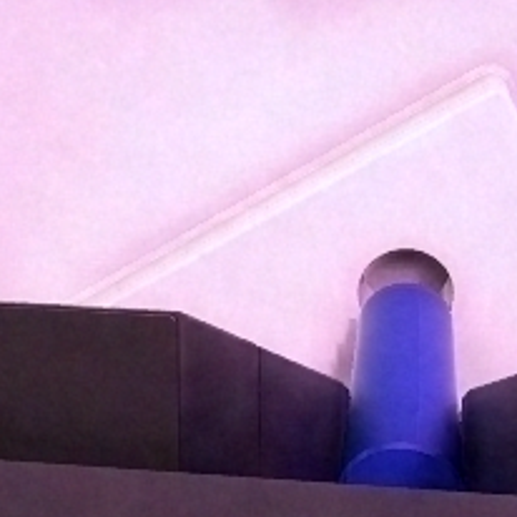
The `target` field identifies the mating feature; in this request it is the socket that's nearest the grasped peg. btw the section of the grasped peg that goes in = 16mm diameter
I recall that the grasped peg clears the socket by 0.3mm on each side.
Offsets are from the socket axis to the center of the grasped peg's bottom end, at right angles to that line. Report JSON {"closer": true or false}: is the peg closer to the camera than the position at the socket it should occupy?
{"closer": false}

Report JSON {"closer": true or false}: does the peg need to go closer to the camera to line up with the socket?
{"closer": true}

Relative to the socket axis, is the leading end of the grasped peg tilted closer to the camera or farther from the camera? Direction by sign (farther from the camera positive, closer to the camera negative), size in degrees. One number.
-0.7

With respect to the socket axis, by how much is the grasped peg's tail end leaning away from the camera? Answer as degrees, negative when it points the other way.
+0.7
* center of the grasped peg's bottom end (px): (405, 324)
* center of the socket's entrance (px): (405, 294)
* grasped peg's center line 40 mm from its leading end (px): (401, 456)
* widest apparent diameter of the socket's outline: 96 px
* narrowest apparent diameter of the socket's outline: 87 px
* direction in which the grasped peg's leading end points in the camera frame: [0.07, -0.49, 0.87]
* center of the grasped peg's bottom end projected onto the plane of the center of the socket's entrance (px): (406, 304)
